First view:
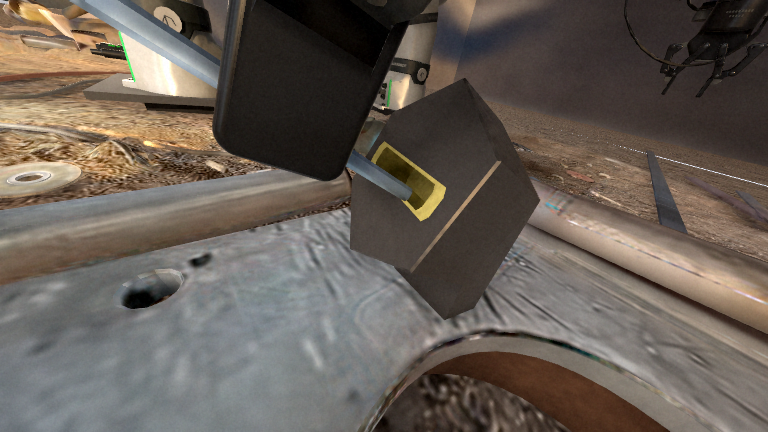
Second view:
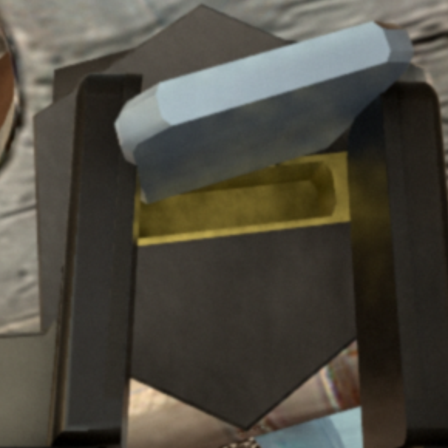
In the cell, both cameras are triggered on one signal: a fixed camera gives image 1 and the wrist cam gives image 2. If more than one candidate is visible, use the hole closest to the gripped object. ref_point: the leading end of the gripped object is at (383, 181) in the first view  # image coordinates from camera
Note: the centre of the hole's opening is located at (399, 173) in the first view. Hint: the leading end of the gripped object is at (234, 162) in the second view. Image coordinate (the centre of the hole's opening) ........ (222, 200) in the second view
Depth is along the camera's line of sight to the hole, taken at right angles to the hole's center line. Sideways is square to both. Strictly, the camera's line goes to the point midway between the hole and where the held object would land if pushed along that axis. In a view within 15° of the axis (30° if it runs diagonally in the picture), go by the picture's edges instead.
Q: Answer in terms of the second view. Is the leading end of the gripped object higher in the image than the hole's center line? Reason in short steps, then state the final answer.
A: Leading end at (234, 162), hole at (222, 200)
Gap along the axis ≈ 1.6 mm
Pushed straight in, it lands at (234, 164)
Its miss has a component of 35.3 px toward the top of the picture
Scale that way ≈ 6.69 px/mm
Offset = 35.3 / 6.69 = 5.3 mm
=> Yes

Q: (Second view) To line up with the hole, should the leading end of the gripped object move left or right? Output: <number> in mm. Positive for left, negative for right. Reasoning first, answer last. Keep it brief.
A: Leading end at (234, 162), hole at (222, 200)
Gap along the axis ≈ 1.6 mm
Pushed straight in, it lands at (234, 164)
Its miss has a component of 11.3 px right
Scale that way ≈ 6.62 px/mm
Offset = 11.3 / 6.62 = 1.7 mm
=> 1.7

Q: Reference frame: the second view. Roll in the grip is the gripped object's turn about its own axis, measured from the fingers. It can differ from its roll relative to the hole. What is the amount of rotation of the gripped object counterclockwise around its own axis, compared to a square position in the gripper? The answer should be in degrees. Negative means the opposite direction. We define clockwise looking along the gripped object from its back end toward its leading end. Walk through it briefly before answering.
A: Across its leading end, its midline runs from (137, 192) to (328, 134)
Square in the fingers, that would run from (134, 160) to (333, 164)
So it's rolled about 18° counterclockwise
=> 18

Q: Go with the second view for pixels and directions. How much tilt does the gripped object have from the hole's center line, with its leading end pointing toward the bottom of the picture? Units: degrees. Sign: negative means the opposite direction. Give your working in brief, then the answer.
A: Leading end at (234, 162)
50 mm back along its center line: (262, 99)
If it were straight, that would be at (263, 69)
The difference has a component of 30.7 px toward the bottom of the picture
At about 9.42 px/mm, that's 30.7 / 9.42 = 3.3 mm
Its back end leans asin(3.3 / 50) = 4° that way, so its leading end points toward the top of the picture
=> -4

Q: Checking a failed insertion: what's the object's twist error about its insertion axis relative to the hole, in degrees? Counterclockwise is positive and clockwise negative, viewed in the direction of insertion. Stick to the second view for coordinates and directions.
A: 11°

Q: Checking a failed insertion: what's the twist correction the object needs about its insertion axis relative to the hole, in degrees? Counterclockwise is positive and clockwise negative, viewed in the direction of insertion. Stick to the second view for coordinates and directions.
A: -11°
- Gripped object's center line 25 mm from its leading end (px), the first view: (314, 138)
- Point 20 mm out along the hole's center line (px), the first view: (344, 141)
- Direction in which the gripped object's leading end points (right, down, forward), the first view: [0.71, 0.35, 0.60]
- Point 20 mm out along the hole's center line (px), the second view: (229, 175)
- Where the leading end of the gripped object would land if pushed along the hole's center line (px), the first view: (387, 183)
